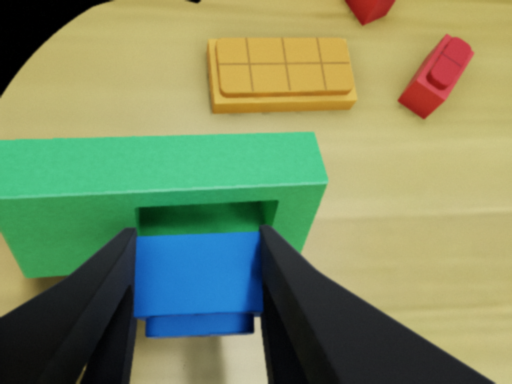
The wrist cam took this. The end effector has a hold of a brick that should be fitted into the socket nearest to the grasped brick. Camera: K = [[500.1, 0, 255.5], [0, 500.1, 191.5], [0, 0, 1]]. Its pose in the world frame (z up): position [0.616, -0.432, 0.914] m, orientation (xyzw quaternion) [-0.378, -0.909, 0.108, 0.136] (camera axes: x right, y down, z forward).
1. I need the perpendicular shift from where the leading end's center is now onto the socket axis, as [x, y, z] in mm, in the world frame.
[-1.6, 1.3, 0.2]

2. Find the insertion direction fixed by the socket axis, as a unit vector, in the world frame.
[-0.62, -0.71, -0.33]

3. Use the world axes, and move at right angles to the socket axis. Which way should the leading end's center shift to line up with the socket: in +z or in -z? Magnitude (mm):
+z, 0.2 mm

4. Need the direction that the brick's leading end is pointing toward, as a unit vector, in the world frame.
[-0.70, -0.71, -0.03]

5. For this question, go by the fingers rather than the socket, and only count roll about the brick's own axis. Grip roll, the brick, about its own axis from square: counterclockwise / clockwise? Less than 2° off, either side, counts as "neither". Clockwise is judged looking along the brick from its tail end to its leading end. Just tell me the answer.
counterclockwise

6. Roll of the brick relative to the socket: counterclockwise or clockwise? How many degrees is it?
counterclockwise, 9°

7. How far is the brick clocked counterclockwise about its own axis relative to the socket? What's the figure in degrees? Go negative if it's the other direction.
9

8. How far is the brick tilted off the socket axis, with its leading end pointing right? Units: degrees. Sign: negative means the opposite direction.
5

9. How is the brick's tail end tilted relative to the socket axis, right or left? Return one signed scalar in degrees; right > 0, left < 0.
-5

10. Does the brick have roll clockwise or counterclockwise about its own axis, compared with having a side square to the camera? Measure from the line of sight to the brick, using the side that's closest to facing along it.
counterclockwise

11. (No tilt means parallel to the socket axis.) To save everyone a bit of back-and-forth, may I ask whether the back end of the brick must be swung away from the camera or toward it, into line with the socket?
Toward

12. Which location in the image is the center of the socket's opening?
(206, 225)

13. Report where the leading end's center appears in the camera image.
(200, 241)

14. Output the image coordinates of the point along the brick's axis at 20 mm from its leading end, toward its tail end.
(200, 319)

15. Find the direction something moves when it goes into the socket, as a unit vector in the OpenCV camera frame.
[-0.15, -0.80, 0.58]

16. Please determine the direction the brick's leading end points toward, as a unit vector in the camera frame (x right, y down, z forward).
[-0.04, -0.95, 0.32]

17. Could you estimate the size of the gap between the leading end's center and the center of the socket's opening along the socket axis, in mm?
4.5 mm

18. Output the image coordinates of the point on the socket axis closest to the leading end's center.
(208, 240)

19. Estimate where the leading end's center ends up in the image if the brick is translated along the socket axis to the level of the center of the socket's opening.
(199, 226)
